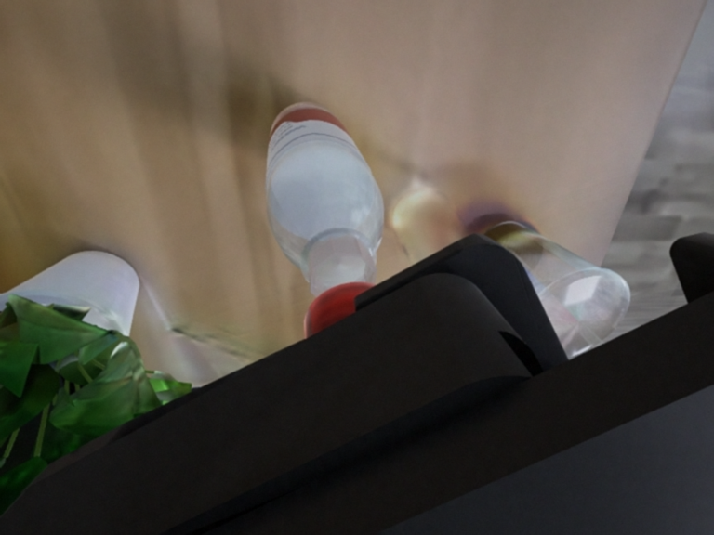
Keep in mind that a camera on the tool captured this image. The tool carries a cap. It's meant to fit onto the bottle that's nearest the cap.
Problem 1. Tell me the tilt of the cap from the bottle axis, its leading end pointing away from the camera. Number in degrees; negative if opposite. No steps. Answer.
0
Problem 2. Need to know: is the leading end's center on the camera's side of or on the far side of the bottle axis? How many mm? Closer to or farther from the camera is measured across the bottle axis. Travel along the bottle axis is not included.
camera's side, 2.1 mm
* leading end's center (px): (353, 322)
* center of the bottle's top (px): (343, 281)
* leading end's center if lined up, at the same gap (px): (355, 326)
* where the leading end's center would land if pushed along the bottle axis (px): (342, 277)
